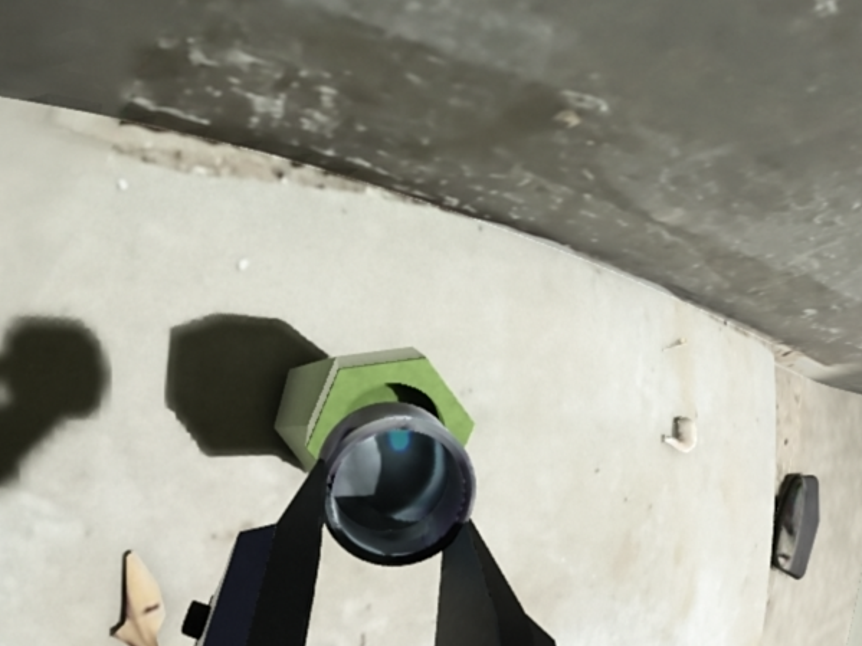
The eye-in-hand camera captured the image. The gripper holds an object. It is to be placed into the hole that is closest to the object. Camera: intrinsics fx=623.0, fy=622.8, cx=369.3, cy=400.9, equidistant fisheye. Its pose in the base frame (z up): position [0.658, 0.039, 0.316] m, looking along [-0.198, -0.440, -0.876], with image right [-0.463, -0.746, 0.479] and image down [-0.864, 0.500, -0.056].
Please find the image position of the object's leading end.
(387, 470)
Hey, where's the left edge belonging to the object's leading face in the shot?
(315, 472)
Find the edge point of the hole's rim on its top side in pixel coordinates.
(391, 382)
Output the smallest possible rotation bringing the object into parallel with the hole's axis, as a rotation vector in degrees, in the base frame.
[-1, 0, 0]
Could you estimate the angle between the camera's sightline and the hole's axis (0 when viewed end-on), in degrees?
15
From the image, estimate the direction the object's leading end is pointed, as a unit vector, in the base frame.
[0.01, -0.45, -0.89]
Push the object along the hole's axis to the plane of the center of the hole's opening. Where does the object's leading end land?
(372, 423)
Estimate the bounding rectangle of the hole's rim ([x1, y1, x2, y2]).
[336, 382, 445, 488]
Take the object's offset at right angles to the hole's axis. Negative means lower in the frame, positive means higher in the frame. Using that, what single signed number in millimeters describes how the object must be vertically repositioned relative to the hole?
-3.8 mm
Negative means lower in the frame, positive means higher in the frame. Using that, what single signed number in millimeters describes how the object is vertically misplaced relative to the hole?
+3.8 mm
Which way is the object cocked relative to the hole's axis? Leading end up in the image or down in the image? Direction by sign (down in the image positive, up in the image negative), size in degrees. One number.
0
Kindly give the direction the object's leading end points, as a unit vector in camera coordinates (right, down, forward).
[-0.10, -0.18, 0.98]
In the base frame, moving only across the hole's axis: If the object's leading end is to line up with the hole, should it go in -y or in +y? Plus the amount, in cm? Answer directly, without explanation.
0.27 cm -y
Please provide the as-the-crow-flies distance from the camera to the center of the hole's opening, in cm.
17.3 cm
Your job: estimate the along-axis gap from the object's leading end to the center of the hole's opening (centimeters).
4.36
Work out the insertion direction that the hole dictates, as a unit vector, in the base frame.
[0.00, -0.47, -0.88]
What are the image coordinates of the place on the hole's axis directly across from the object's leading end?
(412, 487)
